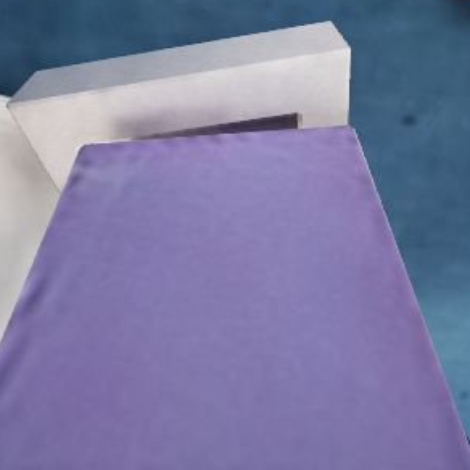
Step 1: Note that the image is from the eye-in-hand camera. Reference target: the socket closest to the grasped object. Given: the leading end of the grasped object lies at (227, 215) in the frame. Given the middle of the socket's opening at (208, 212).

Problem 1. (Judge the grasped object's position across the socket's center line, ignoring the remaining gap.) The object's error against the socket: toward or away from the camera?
Toward
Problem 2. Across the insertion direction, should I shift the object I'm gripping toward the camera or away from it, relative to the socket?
I should shift it away from the camera.
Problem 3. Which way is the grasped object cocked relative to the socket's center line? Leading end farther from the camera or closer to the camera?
Closer
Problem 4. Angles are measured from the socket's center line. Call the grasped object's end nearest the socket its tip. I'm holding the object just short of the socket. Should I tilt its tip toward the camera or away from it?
Away from the camera.
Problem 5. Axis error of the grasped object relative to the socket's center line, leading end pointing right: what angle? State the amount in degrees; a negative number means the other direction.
+1
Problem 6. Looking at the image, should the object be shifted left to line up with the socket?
Yes
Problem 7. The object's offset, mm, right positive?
6.4 mm
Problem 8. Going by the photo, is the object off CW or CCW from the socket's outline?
It's off 5° CW.
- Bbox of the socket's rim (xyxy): [72, 111, 310, 281]
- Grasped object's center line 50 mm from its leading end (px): (227, 398)
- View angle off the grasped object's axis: 54 degrees
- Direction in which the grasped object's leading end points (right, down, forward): [0.00, -0.69, 0.72]
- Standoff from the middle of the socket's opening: 10.5 mm
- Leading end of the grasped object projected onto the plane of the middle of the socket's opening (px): (226, 192)
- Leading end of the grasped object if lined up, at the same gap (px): (207, 235)
